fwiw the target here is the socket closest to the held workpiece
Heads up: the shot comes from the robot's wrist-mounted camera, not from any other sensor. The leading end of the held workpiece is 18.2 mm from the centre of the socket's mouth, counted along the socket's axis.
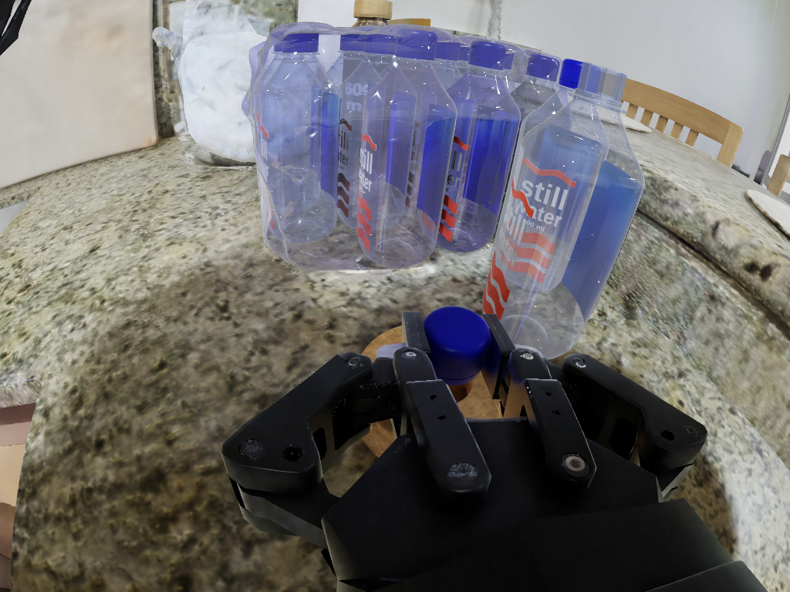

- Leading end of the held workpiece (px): (449, 359)
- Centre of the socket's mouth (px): (438, 376)
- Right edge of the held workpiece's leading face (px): (481, 367)
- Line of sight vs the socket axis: 41°
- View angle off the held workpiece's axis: 41°
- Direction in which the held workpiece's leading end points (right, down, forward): [-0.06, 0.76, 0.65]
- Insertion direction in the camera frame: [-0.09, 0.78, 0.61]
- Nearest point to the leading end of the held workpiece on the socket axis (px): (445, 350)
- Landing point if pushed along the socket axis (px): (442, 384)

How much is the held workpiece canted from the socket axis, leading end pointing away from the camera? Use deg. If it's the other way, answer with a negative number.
3

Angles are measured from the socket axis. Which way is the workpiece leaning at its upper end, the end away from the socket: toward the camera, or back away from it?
Toward the camera

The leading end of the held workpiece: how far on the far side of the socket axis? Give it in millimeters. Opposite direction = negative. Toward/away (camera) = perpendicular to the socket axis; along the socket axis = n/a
-4.4
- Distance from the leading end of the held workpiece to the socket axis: 5.3 mm
